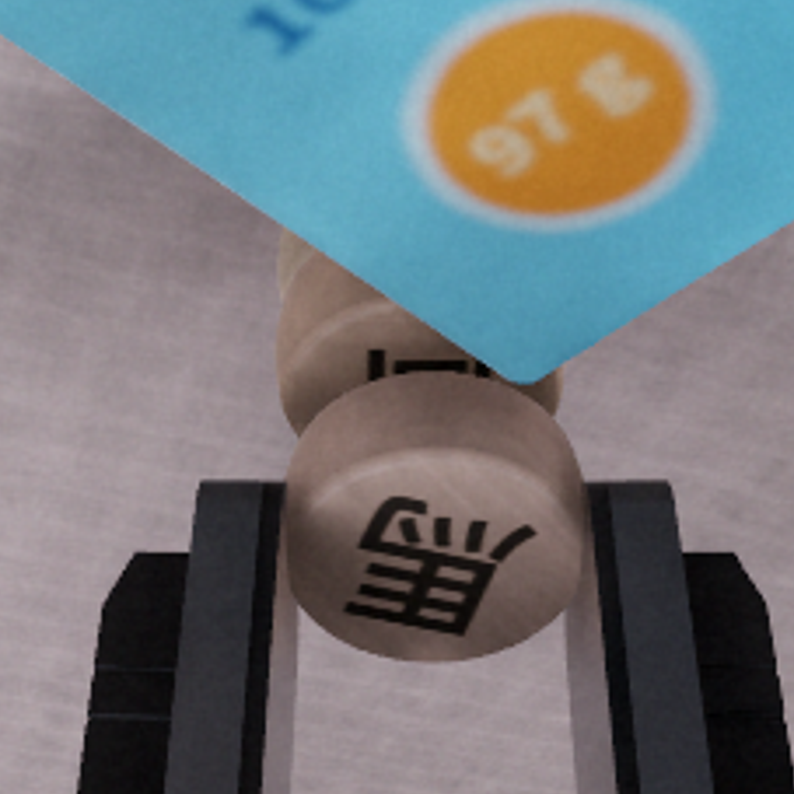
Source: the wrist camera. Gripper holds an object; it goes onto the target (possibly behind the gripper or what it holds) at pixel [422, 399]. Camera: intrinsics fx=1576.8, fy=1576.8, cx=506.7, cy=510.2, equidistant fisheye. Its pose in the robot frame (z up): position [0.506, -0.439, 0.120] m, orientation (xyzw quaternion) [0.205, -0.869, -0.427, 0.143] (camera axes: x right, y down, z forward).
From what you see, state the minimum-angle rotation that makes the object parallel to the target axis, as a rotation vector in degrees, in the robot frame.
[-7, -6, 0]

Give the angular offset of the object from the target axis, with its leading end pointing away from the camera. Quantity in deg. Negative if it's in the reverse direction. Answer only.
9

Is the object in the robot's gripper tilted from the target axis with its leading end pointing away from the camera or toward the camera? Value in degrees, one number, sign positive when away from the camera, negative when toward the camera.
9

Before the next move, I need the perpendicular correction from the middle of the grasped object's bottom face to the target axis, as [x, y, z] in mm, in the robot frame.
[1.7, -2.1, 0.0]

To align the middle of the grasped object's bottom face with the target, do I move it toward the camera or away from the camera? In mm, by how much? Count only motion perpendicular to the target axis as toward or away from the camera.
3 mm toward

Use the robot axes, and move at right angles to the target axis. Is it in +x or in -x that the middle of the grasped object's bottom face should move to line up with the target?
+x

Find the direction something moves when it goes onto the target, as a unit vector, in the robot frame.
[0.00, 0.00, -1.00]

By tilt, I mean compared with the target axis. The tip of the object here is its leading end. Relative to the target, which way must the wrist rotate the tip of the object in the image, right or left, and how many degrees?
Left, 2 degrees

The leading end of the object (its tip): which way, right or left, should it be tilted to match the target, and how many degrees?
Left, 2°

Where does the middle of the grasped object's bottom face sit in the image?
(433, 478)

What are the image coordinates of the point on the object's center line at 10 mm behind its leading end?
(434, 564)

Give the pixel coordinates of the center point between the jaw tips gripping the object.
(433, 613)

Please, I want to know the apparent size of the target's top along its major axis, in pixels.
287

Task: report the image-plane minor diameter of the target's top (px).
187

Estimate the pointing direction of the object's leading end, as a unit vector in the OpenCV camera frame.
[-0.05, -0.69, 0.72]

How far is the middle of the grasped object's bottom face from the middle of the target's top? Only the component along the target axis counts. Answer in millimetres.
7 mm

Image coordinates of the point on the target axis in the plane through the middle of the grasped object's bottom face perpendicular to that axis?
(425, 459)

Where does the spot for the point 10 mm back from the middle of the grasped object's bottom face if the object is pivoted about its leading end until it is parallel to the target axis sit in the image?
(438, 577)

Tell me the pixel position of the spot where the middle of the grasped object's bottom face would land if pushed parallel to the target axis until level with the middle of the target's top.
(429, 419)
